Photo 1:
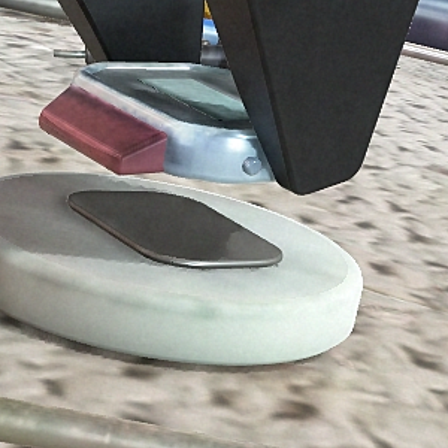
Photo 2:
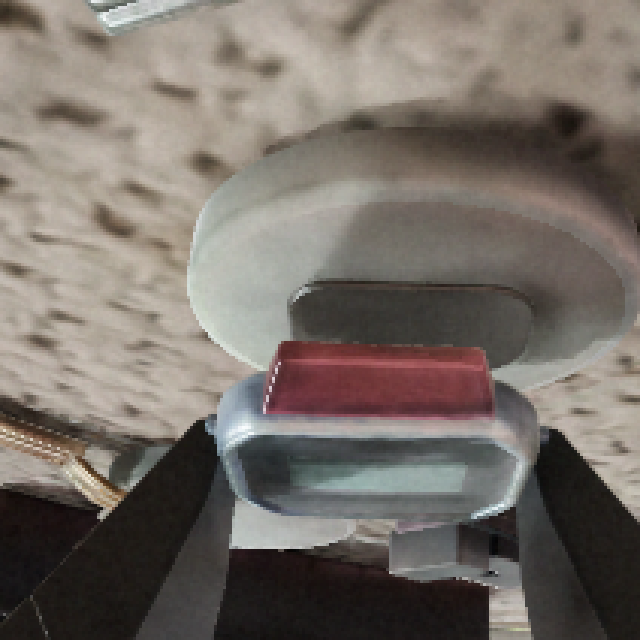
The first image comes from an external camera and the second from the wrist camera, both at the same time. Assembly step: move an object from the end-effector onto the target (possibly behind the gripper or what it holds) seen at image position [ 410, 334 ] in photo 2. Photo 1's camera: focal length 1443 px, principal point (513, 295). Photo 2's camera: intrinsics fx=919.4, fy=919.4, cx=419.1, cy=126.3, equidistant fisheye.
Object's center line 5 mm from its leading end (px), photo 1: (206, 112)
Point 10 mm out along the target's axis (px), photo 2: (409, 409)
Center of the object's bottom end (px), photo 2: (378, 423)
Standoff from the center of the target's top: 12 mm
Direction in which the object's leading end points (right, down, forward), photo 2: [0.00, -0.72, 0.69]
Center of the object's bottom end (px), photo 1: (202, 147)
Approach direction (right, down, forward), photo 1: [-0.25, 0.93, 0.27]
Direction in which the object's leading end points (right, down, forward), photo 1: [-0.19, 0.93, 0.33]
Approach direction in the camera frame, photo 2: [0.01, -0.77, 0.64]
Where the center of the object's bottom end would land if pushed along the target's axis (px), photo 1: (185, 232)
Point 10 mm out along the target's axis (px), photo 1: (188, 155)
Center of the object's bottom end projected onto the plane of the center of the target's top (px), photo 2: (381, 330)
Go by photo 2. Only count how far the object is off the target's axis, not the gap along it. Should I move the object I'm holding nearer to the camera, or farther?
I should move it farther.
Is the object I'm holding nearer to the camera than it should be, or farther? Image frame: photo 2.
It's nearer than it should be.
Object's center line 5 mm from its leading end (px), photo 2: (377, 463)
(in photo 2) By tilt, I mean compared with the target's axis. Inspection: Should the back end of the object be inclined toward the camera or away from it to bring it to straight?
The back end should be inclined 4° away from the camera.
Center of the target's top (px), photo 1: (175, 223)
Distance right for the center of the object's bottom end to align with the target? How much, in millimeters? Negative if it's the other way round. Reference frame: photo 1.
-2
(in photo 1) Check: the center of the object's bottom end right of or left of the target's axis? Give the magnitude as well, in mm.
Right, 2 mm
